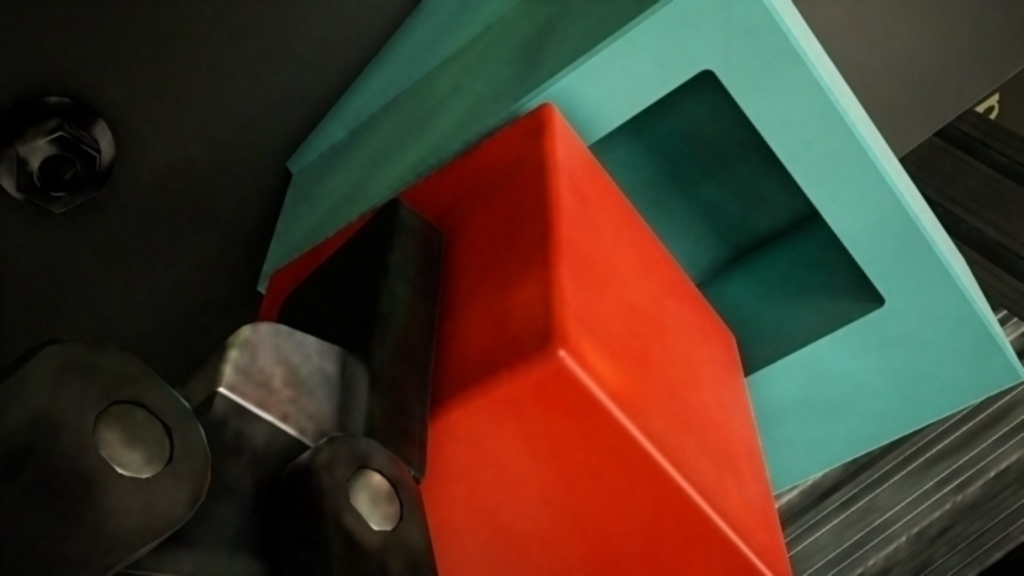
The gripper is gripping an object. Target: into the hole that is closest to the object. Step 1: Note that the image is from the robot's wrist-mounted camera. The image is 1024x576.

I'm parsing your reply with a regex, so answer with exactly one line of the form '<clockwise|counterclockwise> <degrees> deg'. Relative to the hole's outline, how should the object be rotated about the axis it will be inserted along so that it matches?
counterclockwise 3 deg
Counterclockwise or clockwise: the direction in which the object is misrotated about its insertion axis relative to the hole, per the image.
clockwise
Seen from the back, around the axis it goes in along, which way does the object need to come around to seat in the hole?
Counterclockwise
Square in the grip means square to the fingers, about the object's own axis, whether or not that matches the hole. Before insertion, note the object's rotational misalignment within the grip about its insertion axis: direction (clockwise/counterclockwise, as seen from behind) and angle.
Clockwise, 10°
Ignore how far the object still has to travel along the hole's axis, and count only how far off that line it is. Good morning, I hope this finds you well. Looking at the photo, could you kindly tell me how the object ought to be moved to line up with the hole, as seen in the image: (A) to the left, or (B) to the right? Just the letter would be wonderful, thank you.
B
